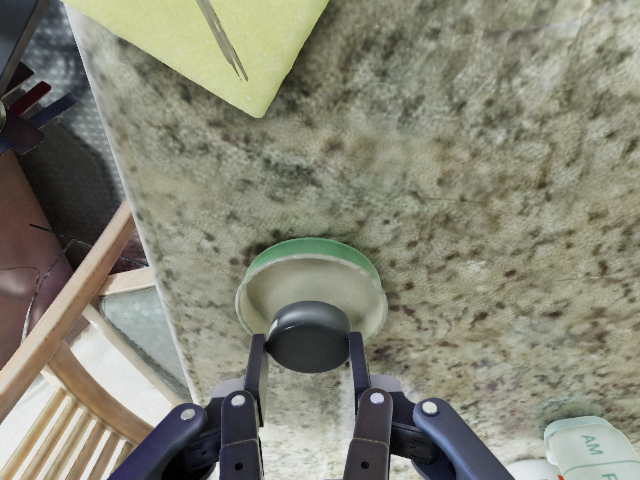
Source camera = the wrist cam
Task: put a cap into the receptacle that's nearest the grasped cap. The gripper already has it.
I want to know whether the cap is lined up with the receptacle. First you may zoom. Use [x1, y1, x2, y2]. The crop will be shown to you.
[150, 170, 430, 450]
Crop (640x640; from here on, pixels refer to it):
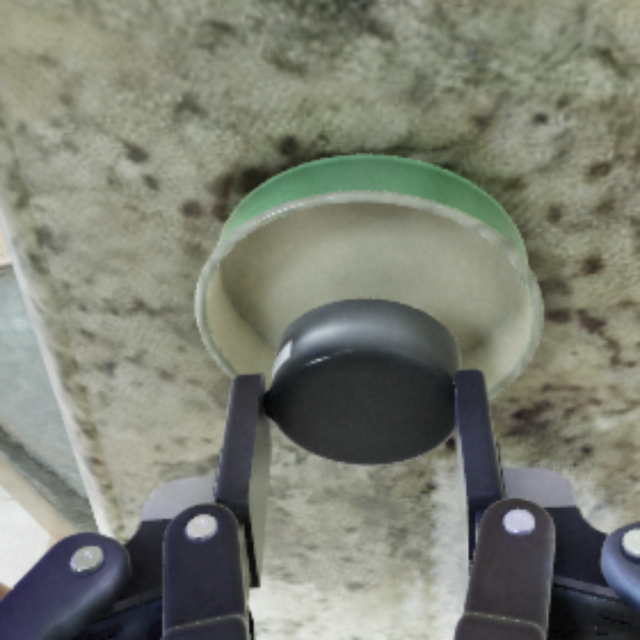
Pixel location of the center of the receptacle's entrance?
[368, 326]
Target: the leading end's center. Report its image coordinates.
[368, 359]
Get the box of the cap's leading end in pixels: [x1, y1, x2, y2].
[275, 296, 460, 414]
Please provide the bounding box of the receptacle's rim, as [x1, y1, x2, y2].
[205, 204, 533, 424]
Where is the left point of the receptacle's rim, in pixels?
[204, 317]
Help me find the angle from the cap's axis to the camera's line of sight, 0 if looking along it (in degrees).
52
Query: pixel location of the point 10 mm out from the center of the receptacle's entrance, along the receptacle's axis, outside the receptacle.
[366, 364]
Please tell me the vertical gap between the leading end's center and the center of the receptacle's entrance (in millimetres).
2
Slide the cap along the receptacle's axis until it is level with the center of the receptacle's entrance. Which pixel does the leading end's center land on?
[368, 351]
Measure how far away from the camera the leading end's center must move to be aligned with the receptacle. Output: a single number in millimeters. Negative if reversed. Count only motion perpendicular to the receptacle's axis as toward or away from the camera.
-8
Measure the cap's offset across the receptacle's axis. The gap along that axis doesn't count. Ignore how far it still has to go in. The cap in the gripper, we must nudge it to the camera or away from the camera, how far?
To the camera, 8 mm.
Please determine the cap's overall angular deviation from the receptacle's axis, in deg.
1
